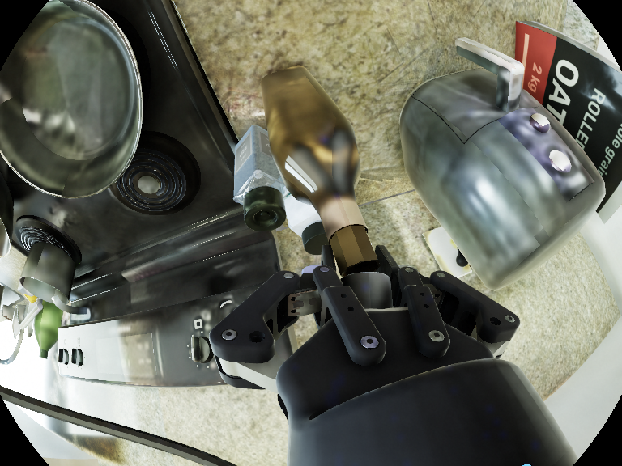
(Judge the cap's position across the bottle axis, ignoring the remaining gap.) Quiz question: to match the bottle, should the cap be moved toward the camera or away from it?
Away from it
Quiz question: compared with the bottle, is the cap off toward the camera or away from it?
Toward it
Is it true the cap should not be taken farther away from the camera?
No
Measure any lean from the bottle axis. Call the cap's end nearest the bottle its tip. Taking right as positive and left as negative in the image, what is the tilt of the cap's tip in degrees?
14.5°
